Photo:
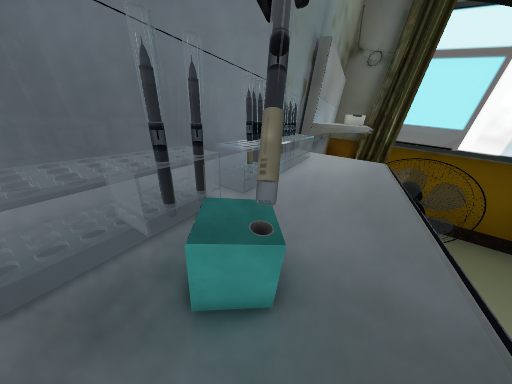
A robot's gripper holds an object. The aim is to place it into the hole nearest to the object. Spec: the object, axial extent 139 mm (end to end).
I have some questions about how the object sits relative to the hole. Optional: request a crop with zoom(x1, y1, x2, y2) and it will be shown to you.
zoom(180, 100, 330, 250)
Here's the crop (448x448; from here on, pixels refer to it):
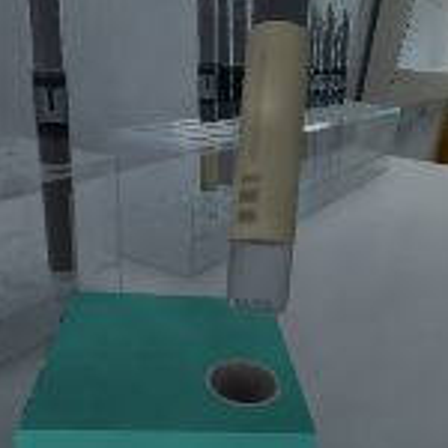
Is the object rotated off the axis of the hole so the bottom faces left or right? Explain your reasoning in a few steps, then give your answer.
Bottom at [255, 315]
30 mm back along its center line: [272, 122]
If it were straight, that would be at [284, 109]
The difference has a component of 11.2 px left
At about 7.1 px/mm, that's 11.2 / 7.1 = 1.6 mm
Its top leans asin(1.6 / 30) = 3° that way, so its bottom points right
Answer: Right
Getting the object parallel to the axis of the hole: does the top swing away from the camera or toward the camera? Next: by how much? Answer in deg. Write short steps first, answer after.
If it were straight, the object would be seen about 61° from end-on
It's seen about 90° from end-on
Its top leans 90 - 61 = 29° away from the camera, so its bottom points toward the camera
Answer: Toward, 29 deg
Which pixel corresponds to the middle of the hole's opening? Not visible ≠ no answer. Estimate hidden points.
[243, 381]
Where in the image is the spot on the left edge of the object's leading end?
[225, 312]
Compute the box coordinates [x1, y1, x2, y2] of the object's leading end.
[226, 312, 284, 317]
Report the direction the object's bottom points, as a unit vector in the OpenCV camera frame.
[-0.09, 0.99, -0.07]
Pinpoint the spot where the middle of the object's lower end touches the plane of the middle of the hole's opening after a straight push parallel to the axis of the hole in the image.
[246, 379]
